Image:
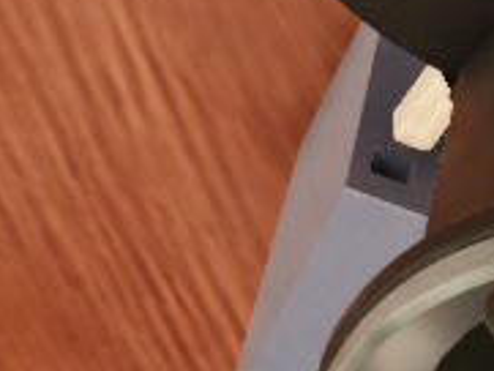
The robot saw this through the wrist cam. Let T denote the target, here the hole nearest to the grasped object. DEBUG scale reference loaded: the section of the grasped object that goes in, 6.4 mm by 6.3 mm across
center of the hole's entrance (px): (394, 164)
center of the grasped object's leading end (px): (409, 134)
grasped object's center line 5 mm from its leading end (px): (426, 111)
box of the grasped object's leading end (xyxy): [391, 114, 427, 154]
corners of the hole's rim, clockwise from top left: (376, 142), (417, 158), (413, 187), (370, 171)
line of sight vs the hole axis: 55°
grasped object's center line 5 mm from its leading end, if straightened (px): (422, 109)
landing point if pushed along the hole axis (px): (401, 149)
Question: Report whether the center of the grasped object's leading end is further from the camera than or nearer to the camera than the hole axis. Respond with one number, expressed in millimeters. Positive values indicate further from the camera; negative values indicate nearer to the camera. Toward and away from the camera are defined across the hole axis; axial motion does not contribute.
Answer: 4.3
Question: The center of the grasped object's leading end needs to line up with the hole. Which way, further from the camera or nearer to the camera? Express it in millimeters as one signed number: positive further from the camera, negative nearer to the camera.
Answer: -4.3
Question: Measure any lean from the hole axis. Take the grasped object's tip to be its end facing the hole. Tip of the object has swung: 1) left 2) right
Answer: 1
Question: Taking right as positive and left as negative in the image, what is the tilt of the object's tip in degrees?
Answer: -7°
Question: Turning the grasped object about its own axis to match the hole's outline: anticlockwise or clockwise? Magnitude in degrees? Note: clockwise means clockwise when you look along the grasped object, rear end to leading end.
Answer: 8° clockwise
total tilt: 7°
